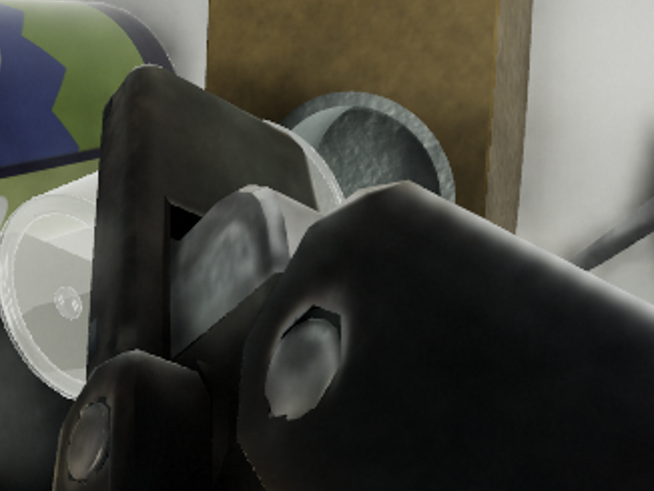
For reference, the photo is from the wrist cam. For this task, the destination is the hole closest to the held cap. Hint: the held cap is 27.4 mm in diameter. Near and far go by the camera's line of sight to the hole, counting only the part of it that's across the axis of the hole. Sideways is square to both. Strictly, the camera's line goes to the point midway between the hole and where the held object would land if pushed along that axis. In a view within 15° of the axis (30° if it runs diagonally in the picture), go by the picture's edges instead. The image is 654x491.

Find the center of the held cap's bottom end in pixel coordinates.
(250, 226)

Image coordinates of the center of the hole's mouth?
(351, 197)

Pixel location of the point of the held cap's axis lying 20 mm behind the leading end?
(151, 268)

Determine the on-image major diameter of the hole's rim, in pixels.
183 px

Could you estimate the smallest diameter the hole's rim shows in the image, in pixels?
170 px

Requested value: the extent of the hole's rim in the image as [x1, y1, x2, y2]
[267, 105, 441, 286]

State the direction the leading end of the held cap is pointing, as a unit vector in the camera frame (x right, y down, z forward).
[0.53, -0.07, 0.85]

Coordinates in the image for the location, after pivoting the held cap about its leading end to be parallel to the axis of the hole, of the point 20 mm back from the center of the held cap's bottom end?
(165, 264)

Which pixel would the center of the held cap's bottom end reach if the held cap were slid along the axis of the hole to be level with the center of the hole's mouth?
(335, 188)

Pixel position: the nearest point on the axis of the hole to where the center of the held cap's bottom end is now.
(269, 239)

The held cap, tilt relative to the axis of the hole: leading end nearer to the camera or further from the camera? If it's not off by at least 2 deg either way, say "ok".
nearer

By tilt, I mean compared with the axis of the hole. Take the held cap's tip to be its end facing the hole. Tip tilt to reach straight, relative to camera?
6° away from the camera.

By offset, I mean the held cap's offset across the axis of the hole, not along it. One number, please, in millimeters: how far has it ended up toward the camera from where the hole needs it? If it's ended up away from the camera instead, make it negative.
-1.7 mm

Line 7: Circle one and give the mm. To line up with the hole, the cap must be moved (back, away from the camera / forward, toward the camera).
Forward, toward the camera, 1.7 mm
